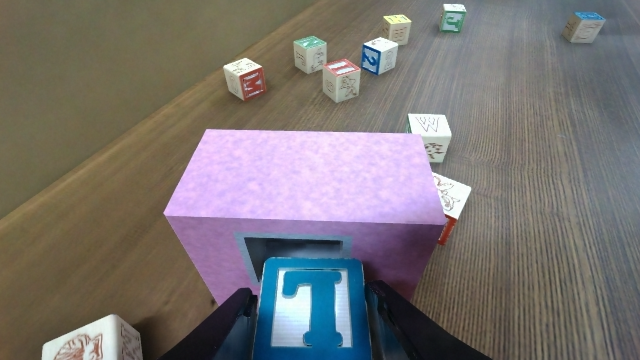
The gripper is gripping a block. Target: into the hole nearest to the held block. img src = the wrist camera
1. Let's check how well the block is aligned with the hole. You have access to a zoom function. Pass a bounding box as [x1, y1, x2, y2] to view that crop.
[150, 100, 410, 360]
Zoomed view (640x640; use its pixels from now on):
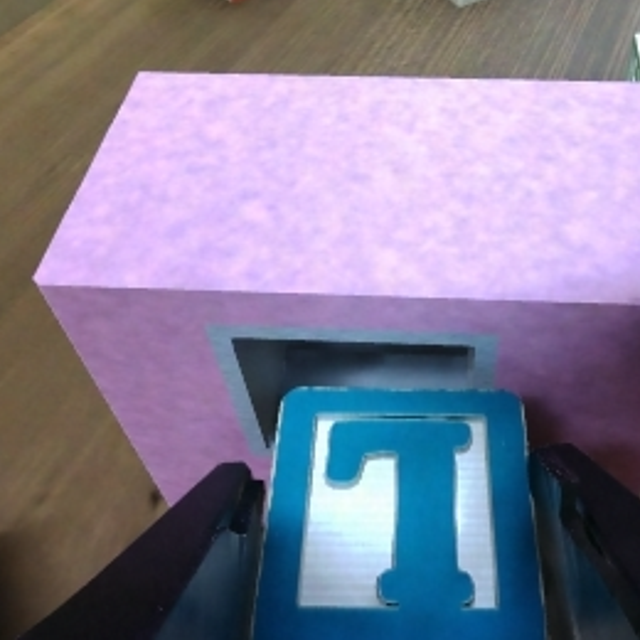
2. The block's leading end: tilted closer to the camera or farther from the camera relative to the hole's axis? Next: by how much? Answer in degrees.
0 deg
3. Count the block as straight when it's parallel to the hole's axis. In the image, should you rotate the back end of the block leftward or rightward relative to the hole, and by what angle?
Leftward, 3°
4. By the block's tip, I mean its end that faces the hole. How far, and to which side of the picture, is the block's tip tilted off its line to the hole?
3° to the left
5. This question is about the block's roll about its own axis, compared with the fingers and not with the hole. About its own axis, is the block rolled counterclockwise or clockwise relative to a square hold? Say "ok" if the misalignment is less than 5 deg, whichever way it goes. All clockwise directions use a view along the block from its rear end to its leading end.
ok
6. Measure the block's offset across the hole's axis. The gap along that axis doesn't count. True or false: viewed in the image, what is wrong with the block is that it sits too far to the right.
True
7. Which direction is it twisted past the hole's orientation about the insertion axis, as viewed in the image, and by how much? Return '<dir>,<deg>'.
clockwise,2
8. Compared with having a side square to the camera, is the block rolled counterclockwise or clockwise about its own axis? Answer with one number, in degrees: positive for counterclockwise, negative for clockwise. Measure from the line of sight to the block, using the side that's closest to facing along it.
0
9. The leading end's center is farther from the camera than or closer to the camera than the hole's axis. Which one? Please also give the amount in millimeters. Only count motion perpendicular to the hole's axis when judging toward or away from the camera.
3 mm farther
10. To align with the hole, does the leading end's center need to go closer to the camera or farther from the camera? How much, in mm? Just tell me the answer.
3 mm closer
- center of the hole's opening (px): (359, 403)
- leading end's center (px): (401, 440)
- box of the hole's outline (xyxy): [229, 337, 475, 457]
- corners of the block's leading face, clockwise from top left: (284, 384), (519, 387), (495, 486), (303, 484)
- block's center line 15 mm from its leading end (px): (399, 552)
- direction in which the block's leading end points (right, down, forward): [0.00, -0.72, 0.69]
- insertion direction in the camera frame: [0.05, -0.71, 0.70]
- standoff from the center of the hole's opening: 4 mm
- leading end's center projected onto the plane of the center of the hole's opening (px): (402, 417)
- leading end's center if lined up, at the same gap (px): (357, 426)
